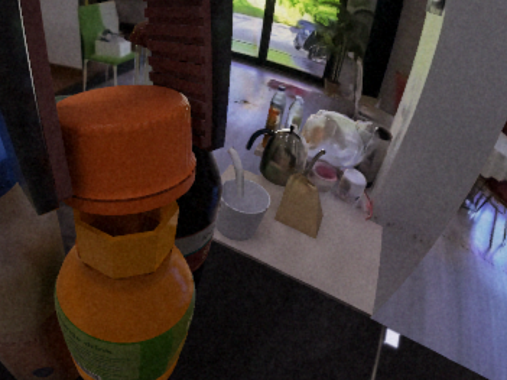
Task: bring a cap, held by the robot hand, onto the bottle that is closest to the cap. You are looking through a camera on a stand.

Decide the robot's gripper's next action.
Swing the cap's rear end 5° to the right and 9° toward the viewer, pivoting on its bottom. Then guide it straight on.
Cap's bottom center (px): (124, 174)
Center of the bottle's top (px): (123, 200)
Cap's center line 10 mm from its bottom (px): (119, 133)
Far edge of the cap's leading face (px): (124, 146)
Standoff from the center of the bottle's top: 7.9 mm
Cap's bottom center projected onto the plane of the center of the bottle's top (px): (124, 200)
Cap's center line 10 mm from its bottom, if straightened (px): (124, 136)
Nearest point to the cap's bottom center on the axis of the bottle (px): (123, 175)
